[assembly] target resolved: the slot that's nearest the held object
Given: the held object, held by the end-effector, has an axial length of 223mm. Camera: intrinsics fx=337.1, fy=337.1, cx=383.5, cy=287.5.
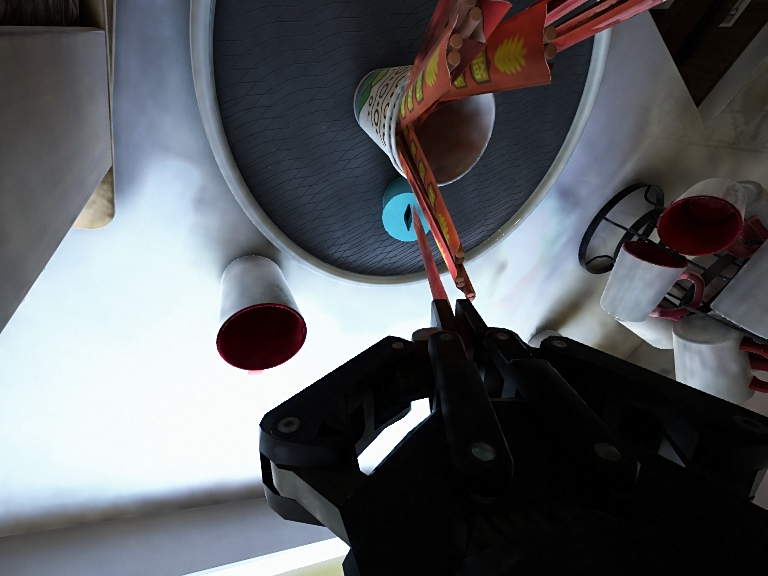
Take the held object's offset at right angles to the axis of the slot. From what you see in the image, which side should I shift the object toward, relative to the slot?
The left

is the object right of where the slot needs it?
yes

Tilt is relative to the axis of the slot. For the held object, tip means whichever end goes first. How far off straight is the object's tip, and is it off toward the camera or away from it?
3°, away from the camera

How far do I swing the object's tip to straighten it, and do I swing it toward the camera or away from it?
3°, toward the camera

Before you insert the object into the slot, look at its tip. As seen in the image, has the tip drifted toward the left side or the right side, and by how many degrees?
The left side, 3 degrees
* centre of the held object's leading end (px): (413, 215)
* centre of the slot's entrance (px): (408, 217)
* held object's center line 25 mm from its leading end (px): (415, 223)
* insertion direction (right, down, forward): [0.02, -0.53, 0.85]
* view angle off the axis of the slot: 20°
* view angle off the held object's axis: 18°

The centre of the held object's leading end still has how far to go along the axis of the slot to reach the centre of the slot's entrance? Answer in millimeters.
Can't tell exactly at this size: about 0 to 34 mm. A closer look would settle it.
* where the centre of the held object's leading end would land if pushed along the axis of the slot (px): (413, 214)
